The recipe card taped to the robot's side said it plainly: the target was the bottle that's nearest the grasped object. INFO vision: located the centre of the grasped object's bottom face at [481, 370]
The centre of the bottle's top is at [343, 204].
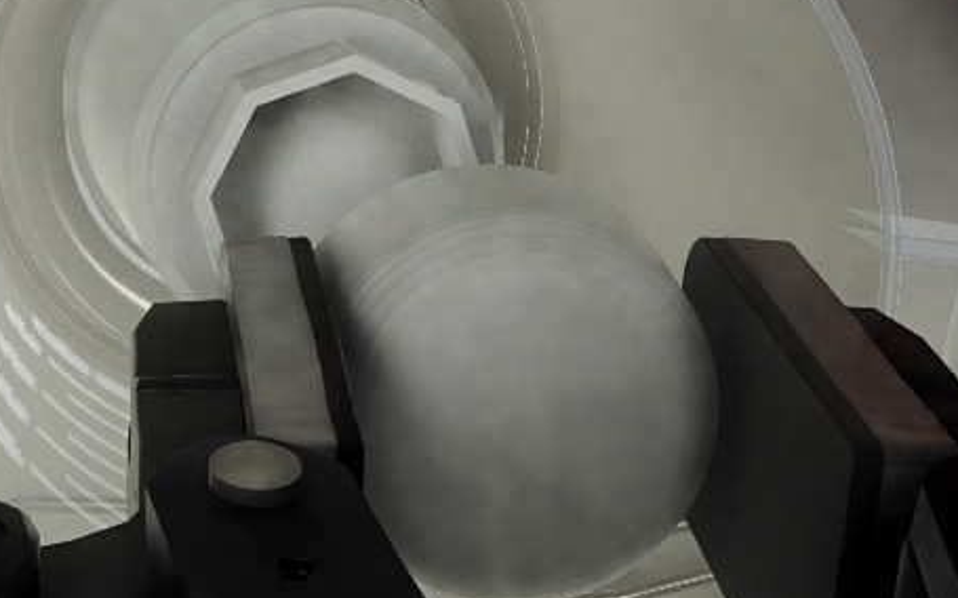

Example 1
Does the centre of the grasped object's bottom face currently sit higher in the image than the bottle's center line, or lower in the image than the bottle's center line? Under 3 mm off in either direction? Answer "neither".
lower
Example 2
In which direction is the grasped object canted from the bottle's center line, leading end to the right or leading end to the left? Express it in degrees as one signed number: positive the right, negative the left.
2
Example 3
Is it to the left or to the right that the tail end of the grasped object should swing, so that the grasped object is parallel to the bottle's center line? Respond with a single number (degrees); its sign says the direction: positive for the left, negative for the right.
-2
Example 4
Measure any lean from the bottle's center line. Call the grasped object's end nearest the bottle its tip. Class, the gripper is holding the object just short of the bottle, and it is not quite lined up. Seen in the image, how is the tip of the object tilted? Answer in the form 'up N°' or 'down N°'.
down 2°
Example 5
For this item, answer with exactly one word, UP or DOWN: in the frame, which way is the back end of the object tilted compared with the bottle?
UP
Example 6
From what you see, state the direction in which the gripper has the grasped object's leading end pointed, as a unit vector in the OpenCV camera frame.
[0.03, -0.13, 0.99]
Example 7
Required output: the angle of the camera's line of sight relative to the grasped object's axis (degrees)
17°
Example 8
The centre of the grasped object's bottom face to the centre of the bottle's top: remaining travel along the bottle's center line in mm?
Can't tell exactly when looking along the axis: probably 9 to 30 mm. A look from the side would help.
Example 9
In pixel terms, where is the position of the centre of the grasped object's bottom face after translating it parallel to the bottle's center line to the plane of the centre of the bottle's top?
[418, 292]
